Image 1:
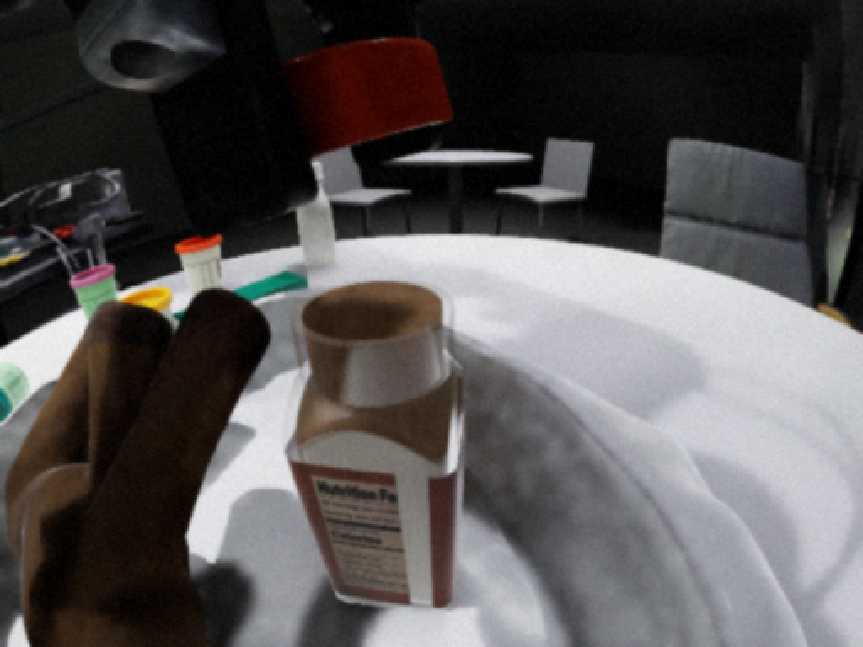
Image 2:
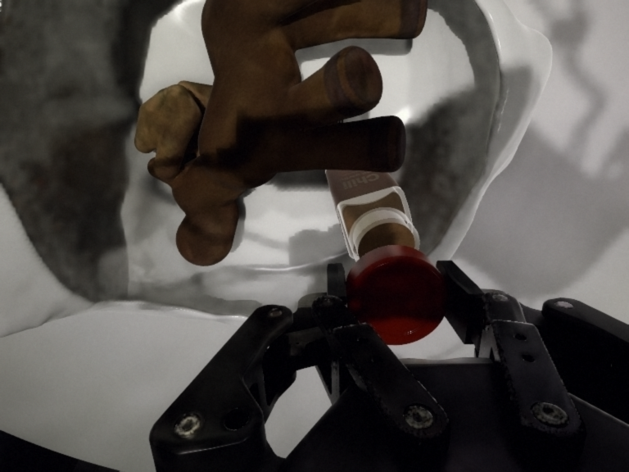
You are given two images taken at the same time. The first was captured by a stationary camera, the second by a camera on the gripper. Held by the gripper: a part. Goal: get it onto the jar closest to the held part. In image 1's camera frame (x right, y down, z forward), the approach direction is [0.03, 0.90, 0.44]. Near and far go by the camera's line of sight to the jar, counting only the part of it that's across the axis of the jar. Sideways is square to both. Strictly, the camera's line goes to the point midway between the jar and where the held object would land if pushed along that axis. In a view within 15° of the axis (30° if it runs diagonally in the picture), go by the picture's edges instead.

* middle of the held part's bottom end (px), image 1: (341, 148)
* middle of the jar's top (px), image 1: (371, 305)
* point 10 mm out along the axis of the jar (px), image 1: (368, 263)
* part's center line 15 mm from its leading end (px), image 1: (321, 75)
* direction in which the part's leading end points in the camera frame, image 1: [0.24, 0.87, 0.43]
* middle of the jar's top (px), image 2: (386, 248)
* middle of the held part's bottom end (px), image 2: (391, 288)
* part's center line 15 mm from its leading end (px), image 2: (398, 304)
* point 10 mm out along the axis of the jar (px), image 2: (391, 257)
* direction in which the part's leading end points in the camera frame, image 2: [0.02, -0.31, 0.95]
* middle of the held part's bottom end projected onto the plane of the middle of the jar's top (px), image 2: (374, 249)
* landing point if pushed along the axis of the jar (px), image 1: (356, 317)

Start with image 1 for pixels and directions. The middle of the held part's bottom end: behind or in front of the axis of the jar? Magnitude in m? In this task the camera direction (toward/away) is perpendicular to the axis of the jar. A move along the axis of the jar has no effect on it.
in front, 0.006 m

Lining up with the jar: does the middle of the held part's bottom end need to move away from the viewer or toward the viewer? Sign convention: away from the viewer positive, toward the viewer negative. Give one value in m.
+0.006

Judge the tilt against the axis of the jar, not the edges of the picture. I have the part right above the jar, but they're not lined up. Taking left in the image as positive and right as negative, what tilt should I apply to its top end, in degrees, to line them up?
-12°

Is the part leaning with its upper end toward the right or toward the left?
Its upper end is leaning toward the left.

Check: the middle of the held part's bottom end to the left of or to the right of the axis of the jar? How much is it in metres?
left, 0.004 m

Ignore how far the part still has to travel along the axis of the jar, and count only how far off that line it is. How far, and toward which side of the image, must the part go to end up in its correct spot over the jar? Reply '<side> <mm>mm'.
right 4mm
